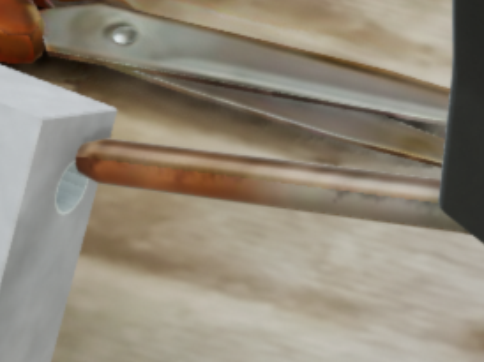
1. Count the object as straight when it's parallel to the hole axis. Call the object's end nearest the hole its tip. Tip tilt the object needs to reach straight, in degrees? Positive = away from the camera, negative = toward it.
-9.8°
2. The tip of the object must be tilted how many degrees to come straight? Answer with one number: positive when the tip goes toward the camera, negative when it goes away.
+9.8°
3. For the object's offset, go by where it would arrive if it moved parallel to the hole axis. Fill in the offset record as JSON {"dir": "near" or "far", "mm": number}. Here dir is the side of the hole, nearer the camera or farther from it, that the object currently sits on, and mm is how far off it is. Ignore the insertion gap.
{"dir": "near", "mm": 5.2}
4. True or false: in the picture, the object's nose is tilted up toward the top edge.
False
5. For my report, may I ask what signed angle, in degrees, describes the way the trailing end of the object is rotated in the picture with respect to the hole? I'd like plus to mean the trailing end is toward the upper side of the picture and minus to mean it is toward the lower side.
+11.3°
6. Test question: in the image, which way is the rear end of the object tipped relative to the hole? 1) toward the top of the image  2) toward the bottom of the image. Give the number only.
1
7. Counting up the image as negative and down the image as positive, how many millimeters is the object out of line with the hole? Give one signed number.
-5.8 mm
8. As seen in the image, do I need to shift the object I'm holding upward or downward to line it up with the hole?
downward
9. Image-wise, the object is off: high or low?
High
